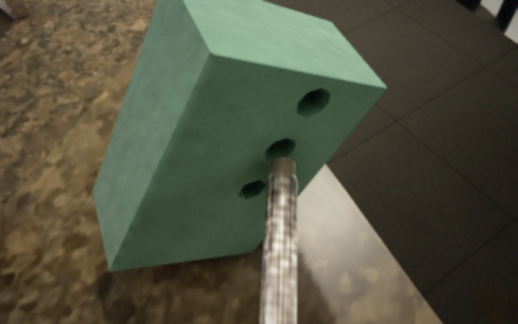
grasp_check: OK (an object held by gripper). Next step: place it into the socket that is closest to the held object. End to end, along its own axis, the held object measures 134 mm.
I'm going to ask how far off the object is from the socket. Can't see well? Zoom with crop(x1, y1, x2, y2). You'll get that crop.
crop(200, 90, 390, 280)
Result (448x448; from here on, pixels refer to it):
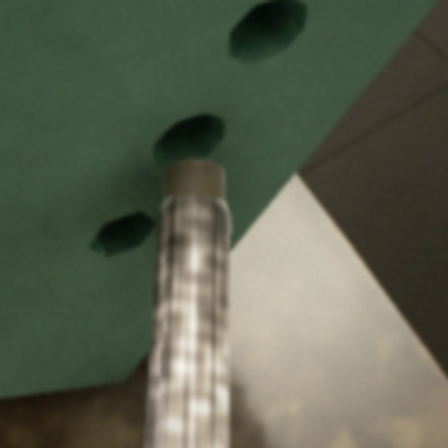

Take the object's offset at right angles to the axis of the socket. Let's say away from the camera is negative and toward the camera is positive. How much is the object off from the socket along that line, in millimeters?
-1.5 mm

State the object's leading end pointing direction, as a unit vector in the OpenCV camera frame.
[0.05, -0.93, 0.36]

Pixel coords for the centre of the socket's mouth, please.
(189, 141)

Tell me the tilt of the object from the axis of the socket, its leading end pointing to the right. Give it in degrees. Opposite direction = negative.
+28

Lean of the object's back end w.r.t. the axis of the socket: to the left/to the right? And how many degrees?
28° left

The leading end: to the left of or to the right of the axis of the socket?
left

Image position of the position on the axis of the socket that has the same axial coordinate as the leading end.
(197, 157)

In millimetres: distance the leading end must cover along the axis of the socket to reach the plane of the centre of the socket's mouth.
2.9 mm

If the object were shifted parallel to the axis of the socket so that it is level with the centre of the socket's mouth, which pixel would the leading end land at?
(186, 150)

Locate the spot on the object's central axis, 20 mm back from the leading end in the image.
(190, 303)

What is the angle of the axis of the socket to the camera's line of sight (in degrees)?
57

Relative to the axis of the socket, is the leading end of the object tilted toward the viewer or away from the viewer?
toward

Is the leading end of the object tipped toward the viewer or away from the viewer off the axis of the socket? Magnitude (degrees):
7° toward
